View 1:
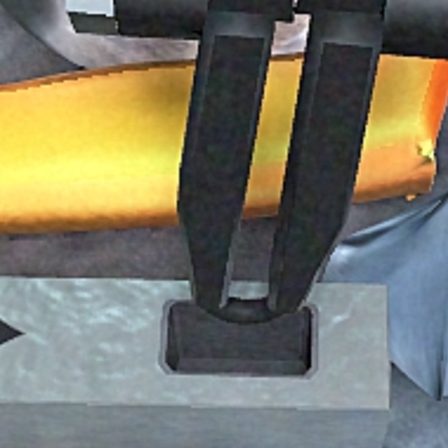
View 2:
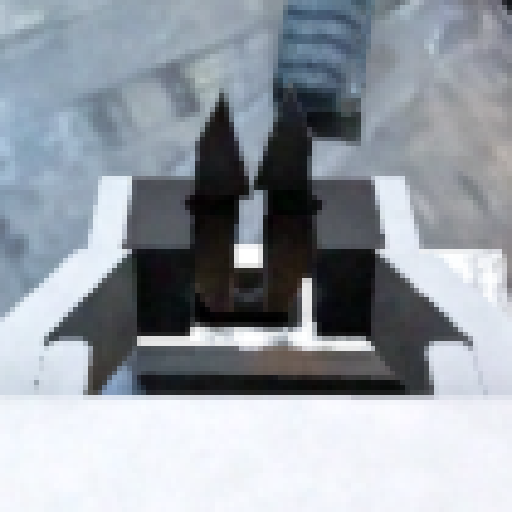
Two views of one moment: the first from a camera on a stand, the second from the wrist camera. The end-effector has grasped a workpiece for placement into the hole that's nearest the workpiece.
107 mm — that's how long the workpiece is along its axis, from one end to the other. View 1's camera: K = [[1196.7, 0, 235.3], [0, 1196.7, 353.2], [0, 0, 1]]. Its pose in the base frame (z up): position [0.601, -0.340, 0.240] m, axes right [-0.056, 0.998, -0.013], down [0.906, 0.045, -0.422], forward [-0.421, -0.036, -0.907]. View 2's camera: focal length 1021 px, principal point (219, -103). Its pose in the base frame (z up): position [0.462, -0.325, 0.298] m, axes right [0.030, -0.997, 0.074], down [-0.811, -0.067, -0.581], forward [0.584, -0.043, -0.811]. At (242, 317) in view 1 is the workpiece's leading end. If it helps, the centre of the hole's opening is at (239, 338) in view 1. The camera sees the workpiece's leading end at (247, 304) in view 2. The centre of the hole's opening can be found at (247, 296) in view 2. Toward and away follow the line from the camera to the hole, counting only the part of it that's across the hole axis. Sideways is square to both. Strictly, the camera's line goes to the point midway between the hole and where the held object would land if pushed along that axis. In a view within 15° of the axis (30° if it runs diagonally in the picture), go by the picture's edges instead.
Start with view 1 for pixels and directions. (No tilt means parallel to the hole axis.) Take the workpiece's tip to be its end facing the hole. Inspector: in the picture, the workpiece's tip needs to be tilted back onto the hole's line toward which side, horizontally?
Right
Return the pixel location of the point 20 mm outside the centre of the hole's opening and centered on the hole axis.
(238, 276)
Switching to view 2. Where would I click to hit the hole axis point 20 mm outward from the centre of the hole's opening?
(257, 270)
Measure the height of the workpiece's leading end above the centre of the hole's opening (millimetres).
2.9 mm
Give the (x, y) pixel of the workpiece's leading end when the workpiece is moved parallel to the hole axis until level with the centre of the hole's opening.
(245, 307)
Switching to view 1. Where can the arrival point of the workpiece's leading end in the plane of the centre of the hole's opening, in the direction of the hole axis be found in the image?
(242, 325)
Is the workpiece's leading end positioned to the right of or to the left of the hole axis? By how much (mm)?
Right, 0.6 mm
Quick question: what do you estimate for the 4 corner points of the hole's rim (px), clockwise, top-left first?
(168, 302), (312, 305), (312, 375), (164, 372)
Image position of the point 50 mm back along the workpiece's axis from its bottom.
(275, 124)
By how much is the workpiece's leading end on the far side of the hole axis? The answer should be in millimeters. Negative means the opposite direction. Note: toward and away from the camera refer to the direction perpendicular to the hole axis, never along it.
2.2
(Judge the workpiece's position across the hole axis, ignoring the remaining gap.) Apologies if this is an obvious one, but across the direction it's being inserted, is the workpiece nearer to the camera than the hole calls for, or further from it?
further
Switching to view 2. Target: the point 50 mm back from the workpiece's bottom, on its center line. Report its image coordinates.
(250, 229)
